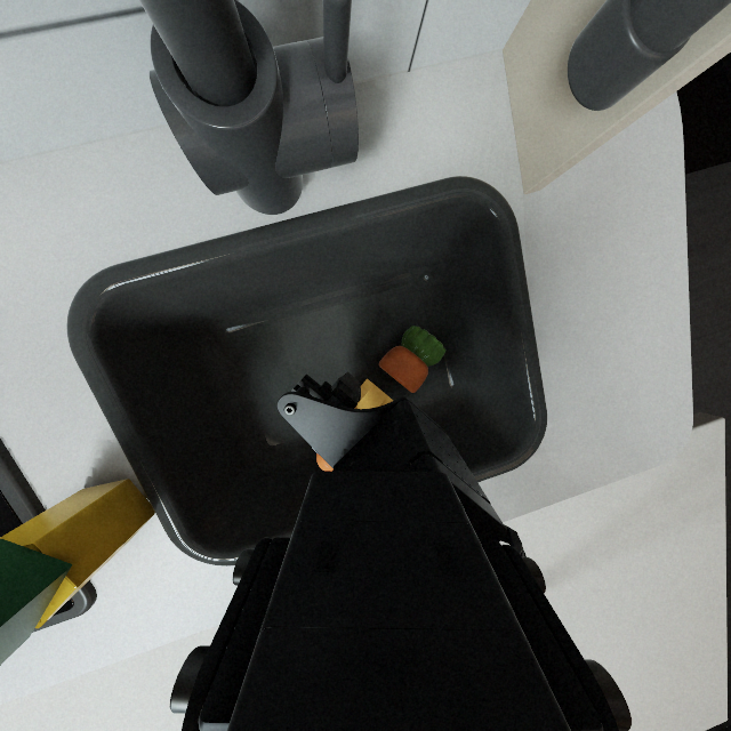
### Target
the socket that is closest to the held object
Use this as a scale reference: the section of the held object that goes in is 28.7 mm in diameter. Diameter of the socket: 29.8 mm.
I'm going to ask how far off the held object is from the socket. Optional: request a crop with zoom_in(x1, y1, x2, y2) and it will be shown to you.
zoom_in(320, 310, 460, 450)
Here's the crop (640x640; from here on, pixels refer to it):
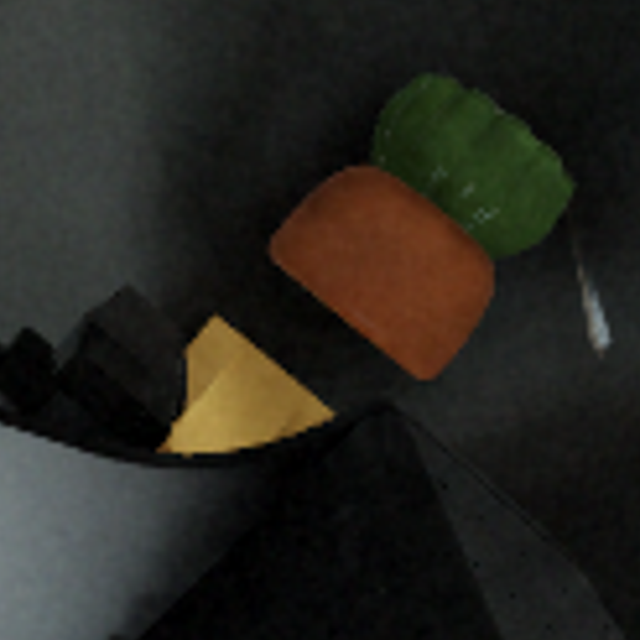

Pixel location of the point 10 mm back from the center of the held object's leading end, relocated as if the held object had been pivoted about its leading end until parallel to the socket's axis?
x=250, y=427

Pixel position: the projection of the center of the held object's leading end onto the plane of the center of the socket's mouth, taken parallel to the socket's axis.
x=341, y=316

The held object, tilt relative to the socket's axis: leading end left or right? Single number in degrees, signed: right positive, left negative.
0

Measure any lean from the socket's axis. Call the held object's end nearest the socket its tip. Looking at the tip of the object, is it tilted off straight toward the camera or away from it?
Away

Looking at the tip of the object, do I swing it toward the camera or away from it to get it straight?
Toward

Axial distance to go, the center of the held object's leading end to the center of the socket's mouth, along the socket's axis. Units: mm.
12 mm

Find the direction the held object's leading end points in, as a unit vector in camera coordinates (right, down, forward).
[0.64, -0.77, 0.05]

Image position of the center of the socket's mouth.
x=343, y=317

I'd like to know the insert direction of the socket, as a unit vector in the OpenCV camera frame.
[0.63, -0.78, -0.04]

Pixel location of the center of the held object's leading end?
x=291, y=377

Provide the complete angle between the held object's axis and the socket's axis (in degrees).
5 deg
